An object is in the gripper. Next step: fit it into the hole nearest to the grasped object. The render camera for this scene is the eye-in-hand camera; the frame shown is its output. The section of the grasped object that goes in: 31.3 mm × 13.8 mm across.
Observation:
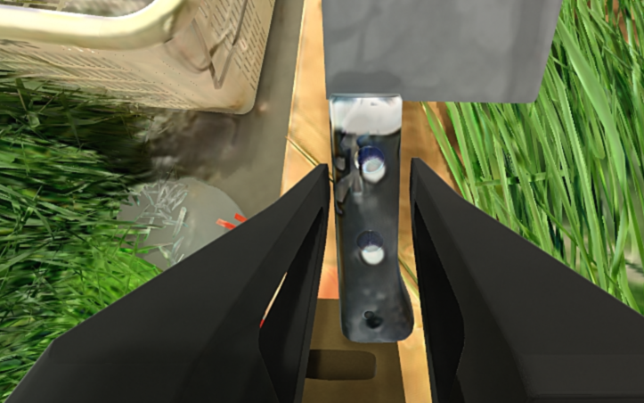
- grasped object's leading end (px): x=372, y=334
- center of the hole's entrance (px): x=337, y=364
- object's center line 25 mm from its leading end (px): x=377, y=287
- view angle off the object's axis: 37°
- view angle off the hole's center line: 47°
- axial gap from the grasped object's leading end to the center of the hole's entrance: 15.1 mm
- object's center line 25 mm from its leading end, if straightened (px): x=377, y=277
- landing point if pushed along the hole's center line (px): x=369, y=367
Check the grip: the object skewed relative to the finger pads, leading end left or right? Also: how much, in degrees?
left, 5°
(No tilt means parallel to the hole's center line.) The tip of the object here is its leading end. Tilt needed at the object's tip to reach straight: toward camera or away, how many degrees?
Toward, 14°
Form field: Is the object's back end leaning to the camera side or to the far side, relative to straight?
The back end leans 14° to the camera side.
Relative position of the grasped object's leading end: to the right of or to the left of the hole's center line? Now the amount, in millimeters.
right, 13.1 mm
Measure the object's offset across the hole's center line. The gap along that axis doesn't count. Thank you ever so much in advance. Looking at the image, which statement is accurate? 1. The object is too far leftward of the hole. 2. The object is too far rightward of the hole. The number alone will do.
2
